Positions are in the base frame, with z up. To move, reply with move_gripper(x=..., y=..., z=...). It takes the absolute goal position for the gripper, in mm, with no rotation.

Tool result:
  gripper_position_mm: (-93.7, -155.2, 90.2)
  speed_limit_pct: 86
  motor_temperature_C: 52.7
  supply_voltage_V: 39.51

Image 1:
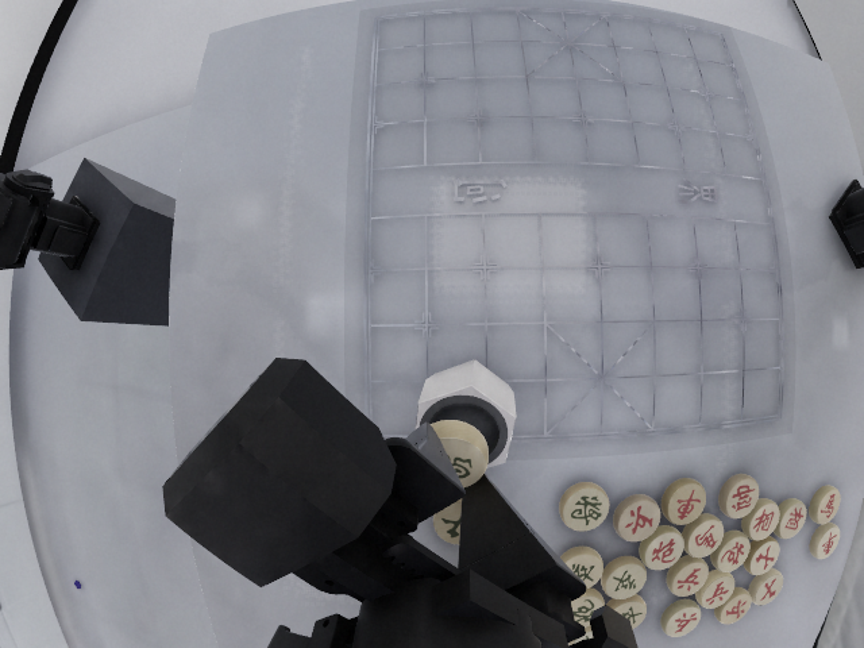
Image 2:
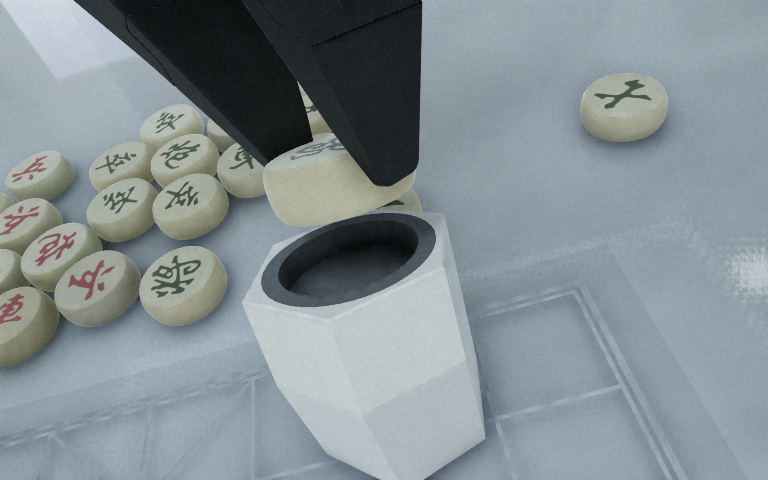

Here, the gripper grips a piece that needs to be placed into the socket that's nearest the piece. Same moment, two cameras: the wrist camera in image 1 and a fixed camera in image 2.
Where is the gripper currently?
(-93.7, -155.2, 90.2)
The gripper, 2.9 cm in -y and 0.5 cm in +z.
move_gripper(x=-93.7, y=-184.2, z=95.2)
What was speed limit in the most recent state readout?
86%
